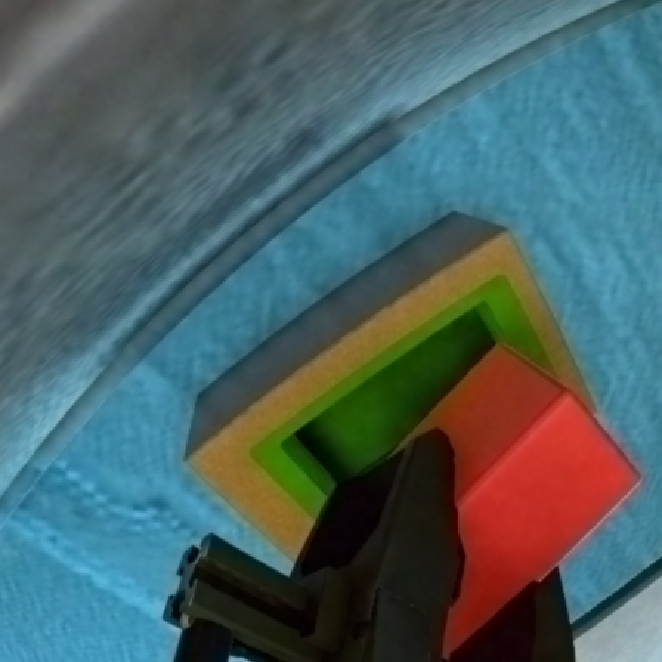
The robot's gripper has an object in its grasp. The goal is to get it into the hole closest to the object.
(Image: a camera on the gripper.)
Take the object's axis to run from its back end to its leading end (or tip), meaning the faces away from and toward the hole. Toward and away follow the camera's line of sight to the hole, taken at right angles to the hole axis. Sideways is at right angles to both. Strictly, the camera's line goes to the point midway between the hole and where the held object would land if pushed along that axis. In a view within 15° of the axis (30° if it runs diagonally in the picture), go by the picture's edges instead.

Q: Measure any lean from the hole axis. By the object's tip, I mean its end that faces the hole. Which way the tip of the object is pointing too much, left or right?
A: It points too much to the left.
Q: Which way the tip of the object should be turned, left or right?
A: It should be turned to the right.
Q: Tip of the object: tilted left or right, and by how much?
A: Left by 2°
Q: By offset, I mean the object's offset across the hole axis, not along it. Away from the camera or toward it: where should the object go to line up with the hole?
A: Toward it
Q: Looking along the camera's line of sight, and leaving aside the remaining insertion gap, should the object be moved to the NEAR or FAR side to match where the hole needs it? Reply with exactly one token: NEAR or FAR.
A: NEAR
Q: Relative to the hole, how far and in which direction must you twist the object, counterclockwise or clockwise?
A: Twist it 12° clockwise.
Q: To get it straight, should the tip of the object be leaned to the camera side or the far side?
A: Lean it 2° to the camera side.
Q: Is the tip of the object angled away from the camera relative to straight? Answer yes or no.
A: yes
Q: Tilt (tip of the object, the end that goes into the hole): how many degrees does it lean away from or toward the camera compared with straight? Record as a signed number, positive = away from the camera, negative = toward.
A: 2°
